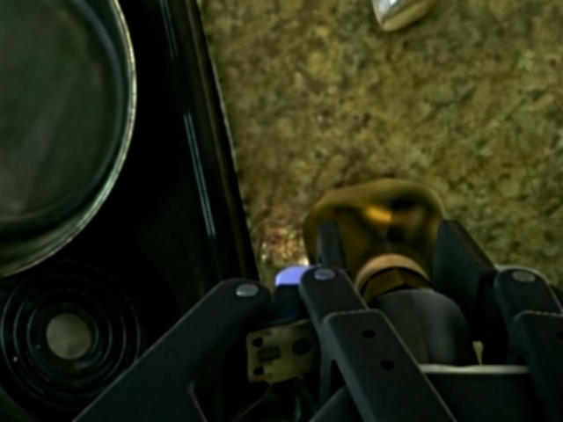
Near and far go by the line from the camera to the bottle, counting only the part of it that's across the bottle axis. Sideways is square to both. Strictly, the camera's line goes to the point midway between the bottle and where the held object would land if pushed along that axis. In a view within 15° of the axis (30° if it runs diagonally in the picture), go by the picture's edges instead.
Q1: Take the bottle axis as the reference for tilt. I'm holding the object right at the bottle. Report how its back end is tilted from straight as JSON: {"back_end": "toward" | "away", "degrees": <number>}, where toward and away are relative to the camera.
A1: {"back_end": "away", "degrees": 35}
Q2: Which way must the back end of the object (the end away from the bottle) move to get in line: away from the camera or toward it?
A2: Toward it
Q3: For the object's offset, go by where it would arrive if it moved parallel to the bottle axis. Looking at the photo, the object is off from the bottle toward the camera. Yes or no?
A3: Yes
